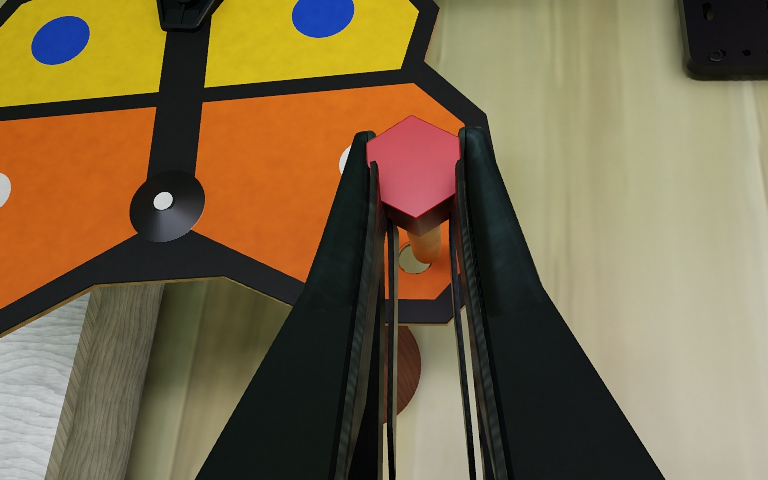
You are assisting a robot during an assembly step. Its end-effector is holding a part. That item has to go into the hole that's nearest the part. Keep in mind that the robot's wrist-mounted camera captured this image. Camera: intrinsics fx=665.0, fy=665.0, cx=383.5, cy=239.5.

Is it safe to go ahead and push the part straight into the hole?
Not yet. Swing the part's upper end 13° to the far side, pivoting on its leading end. Move the part 4 mm left. Then guide it straight in.
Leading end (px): (427, 250)
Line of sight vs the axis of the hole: 22°
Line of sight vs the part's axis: 10°
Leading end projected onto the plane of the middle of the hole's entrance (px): (427, 255)
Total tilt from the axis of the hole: 13°
